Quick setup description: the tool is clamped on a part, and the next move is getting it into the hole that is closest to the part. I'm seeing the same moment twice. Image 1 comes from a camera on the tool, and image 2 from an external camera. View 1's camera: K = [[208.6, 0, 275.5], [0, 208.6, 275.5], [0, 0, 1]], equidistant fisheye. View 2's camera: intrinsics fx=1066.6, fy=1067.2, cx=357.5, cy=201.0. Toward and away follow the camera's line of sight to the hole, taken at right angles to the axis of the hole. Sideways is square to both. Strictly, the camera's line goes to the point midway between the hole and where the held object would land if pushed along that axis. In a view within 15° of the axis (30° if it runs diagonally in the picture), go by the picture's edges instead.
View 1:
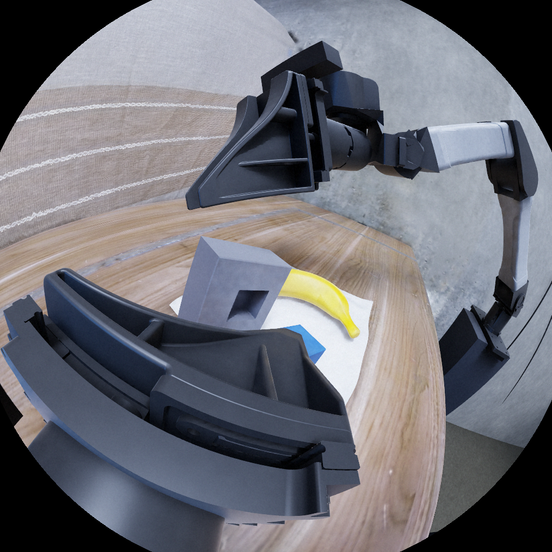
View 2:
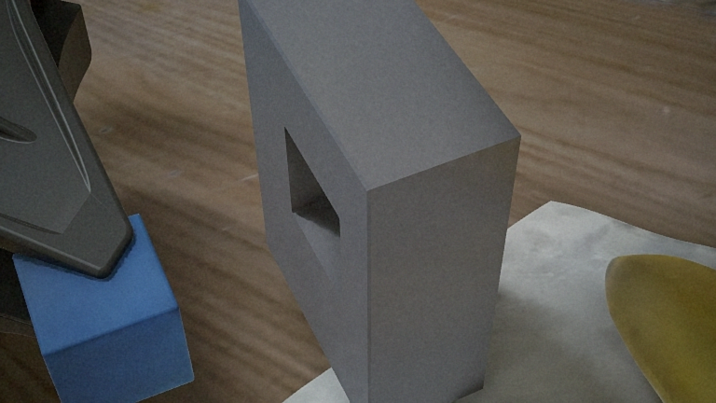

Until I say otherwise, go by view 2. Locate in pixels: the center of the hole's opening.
(313, 214)
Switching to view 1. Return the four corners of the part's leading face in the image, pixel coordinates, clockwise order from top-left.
(273, 328), (300, 323), (284, 350), (257, 357)
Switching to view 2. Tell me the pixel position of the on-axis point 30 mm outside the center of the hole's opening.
(178, 263)
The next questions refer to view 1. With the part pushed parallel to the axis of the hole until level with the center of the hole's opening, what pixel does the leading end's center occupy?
(251, 309)
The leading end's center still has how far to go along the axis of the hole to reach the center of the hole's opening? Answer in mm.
34.2 mm
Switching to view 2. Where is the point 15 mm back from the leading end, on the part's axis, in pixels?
(94, 322)
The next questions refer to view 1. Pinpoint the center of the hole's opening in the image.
(247, 306)
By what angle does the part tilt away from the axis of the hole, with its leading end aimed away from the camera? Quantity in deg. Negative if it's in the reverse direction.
1
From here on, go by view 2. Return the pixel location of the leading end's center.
(167, 297)
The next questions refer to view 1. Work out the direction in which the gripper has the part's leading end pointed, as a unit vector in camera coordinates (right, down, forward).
[-0.60, -0.51, 0.62]
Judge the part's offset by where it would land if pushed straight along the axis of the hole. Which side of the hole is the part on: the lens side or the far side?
the far side
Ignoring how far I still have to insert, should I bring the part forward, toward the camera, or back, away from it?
I should bring it forward.
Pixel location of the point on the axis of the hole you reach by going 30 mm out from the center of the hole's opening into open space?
(272, 334)
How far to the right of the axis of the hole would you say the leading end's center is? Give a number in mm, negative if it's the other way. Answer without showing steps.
0.8
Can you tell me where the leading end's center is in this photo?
(279, 340)
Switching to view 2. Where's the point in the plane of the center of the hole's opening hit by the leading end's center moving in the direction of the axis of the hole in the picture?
(323, 239)
